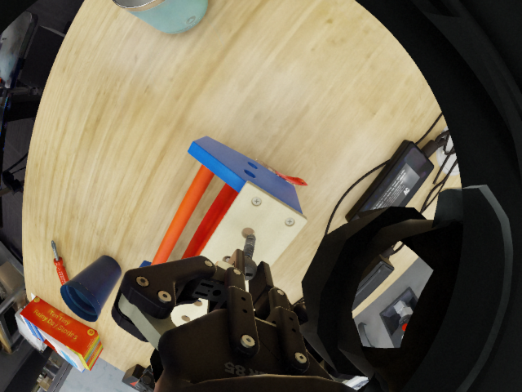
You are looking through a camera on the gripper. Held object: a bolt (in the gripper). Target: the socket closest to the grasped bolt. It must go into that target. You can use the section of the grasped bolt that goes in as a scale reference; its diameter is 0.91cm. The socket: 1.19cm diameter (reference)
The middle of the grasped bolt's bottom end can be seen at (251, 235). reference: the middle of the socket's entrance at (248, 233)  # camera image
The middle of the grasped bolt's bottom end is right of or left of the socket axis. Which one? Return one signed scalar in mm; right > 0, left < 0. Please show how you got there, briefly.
Leading end at (251, 235), socket at (248, 233)
Gap along the axis ≈ 9.8 mm
Pushed straight in, it lands at (252, 230)
Its miss has a component of 3.9 px right
Scale that way ≈ 1.03 px/mm
Offset = 3.9 / 1.03 = 3.8 mm
Answer: 3.8

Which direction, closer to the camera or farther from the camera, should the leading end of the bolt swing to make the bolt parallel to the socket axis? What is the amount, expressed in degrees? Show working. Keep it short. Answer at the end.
Leading end at (251, 235)
30 mm back along its center line: (247, 256)
If it were straight, that would be at (249, 253)
The difference has a component of 3.6 px farther from the camera
At about 0.99 px/mm, that's 3.6 / 0.99 = 3.6 mm
Its tail end leans asin(3.6 / 30) = 7° that way, so its leading end points closer to the camera
Answer: farther, 7°

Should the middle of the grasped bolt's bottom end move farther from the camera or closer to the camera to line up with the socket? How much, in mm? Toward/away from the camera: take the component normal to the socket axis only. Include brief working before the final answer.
Leading end at (251, 235), socket at (248, 233)
Gap along the axis ≈ 9.8 mm
Pushed straight in, it lands at (252, 230)
Its miss has a component of 3.3 px closer to the camera
Scale that way ≈ 0.9 px/mm
Offset = 3.3 / 0.9 = 3.7 mm
Answer: farther, 3.7 mm

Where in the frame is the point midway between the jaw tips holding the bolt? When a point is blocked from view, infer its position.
(246, 264)

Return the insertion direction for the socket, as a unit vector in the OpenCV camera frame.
[0.04, -0.34, 0.94]

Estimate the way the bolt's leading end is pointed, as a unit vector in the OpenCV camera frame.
[0.10, -0.44, 0.89]
